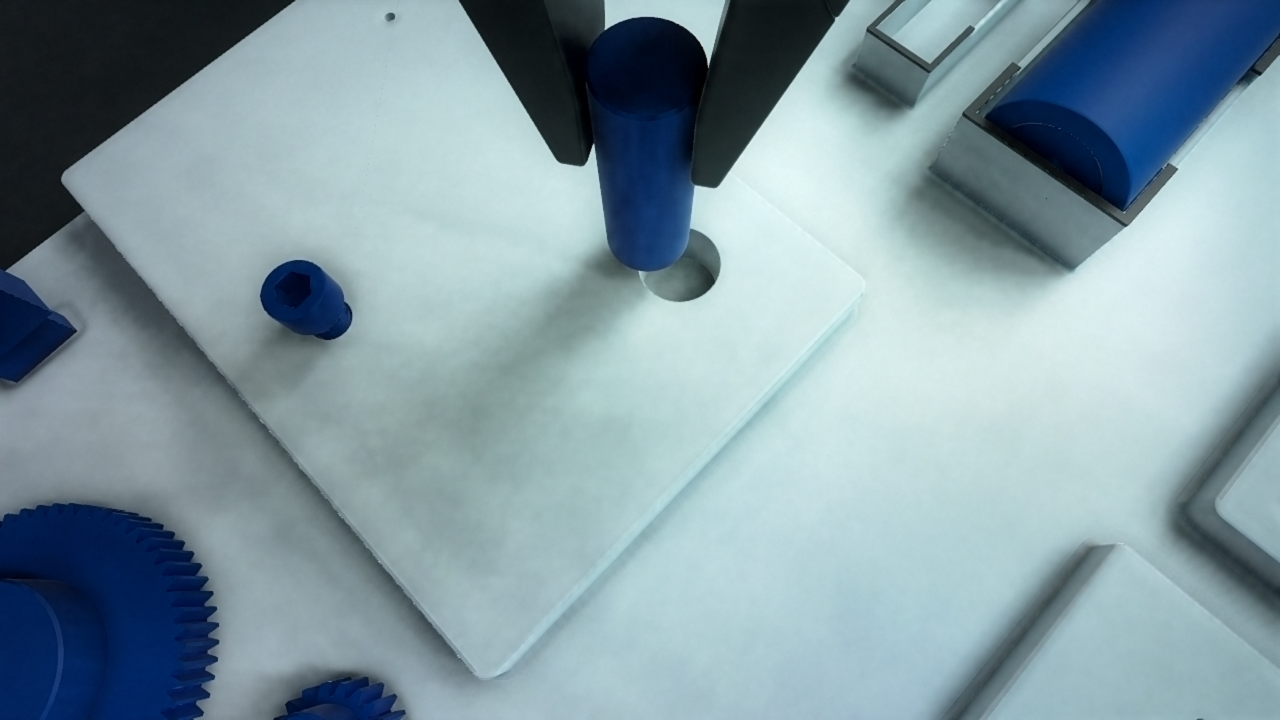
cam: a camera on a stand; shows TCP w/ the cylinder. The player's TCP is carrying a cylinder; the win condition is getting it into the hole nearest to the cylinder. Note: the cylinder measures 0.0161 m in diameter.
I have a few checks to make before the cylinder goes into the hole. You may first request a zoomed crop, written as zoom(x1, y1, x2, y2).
zoom(490, 40, 880, 430)
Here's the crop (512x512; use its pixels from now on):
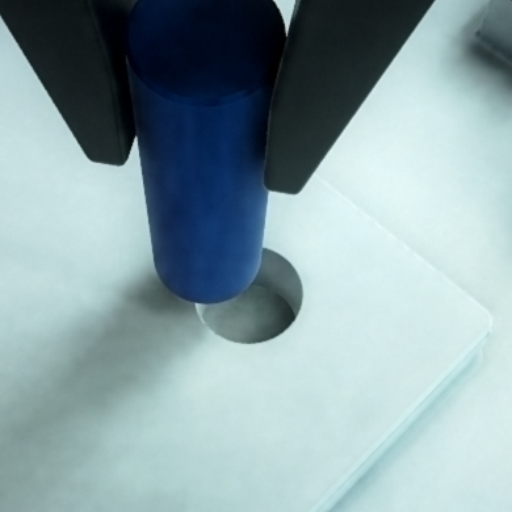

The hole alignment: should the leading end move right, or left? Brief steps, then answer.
Leading end at (207, 255), hole at (248, 293)
Gap along the axis ≈ 8.0 mm
Pushed straight in, it lands at (209, 280)
Its miss has a component of 38.3 px left
Scale that way ≈ 6.35 px/mm
Offset = 38.3 / 6.35 = 6.0 mm
Answer: right

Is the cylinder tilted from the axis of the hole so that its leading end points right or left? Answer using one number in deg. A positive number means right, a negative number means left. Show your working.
Leading end at (207, 255)
30 mm back along its center line: (206, 142)
If it were straight, that would be at (196, 133)
The difference has a component of 9.1 px right
At about 8.4 px/mm, that's 9.1 / 8.4 = 1.1 mm
Its back end leans asin(1.1 / 30) = 2° that way, so its leading end points left
Answer: -2

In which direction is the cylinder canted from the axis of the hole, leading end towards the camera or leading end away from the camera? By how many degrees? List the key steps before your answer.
Leading end at (207, 255)
30 mm back along its center line: (206, 142)
If it were straight, that would be at (196, 133)
The difference has a component of 9.2 px towards the camera
At about 7.16 px/mm, that's 9.2 / 7.16 = 1.3 mm
Its back end leans asin(1.3 / 30) = 2° that way, so its leading end points away from the camera
Answer: away, 2°

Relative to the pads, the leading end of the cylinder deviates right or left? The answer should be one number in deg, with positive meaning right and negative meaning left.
-1

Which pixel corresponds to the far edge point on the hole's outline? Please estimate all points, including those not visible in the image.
(245, 245)

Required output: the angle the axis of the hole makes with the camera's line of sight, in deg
26°

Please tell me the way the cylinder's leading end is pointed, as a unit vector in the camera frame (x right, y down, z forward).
[0.02, 0.28, 0.96]
